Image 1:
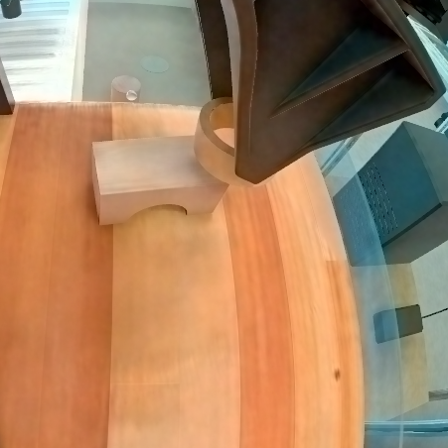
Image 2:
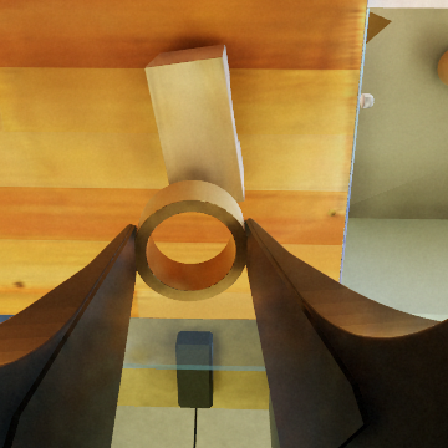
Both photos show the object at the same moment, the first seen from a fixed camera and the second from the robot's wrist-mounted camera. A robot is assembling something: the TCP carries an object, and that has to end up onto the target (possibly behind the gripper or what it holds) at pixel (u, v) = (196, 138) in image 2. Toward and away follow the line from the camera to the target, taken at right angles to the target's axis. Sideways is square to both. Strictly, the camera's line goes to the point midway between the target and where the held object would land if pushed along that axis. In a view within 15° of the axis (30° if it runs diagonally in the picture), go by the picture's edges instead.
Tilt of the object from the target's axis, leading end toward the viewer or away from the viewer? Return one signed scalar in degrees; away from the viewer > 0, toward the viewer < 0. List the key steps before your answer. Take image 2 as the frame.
Leading end at [191, 228]
10 mm back along its center line: [191, 243]
If it were straight, that would be at [188, 245]
The difference has a component of 1.8 px toward the viewer
At about 2.38 px/mm, that's 1.8 / 2.38 = 0.8 mm
Its tail end leans asin(0.8 / 10) = 5° that way, so its leading end points away from the viewer
Answer: +5
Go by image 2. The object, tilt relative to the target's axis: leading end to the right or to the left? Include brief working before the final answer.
Leading end at [191, 228]
10 mm back along its center line: [191, 243]
If it were straight, that would be at [188, 245]
The difference has a component of 2.3 px to the right
At about 2.81 px/mm, that's 2.3 / 2.81 = 0.8 mm
Its tail end leans asin(0.8 / 10) = 5° that way, so its leading end points to the left
Answer: Left
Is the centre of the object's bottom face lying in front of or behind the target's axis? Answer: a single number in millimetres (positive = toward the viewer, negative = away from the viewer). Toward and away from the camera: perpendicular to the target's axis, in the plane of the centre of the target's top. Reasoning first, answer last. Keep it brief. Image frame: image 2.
Image 2: leading end at [191, 228], target at [196, 138]
Image 1: leading end at [236, 151], target at [161, 161]
Let g be the gap along the axis, d the offset away from image 2's camera, and s the offset to the right in image 2
s ≈ 5.2 mm
In image 2 it looks 33.5 mm out along the axis: 0.39 g + 0.92 d - 0.04 s = 33.5
In image 1 it looks 13.6 mm out along the axis: 0.62 g + 0.07 d + 0.78 s = 13.6
Solving: g = 11.8 mm, d = 31.6 mm
Answer: -31.6
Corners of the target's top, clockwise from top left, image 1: [91, 141], [212, 133], [231, 182], [99, 195]
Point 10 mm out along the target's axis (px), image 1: [165, 147]
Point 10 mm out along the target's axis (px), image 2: [194, 148]
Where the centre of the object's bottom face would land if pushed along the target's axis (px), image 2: [195, 211]
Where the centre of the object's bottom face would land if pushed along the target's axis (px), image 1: [228, 167]
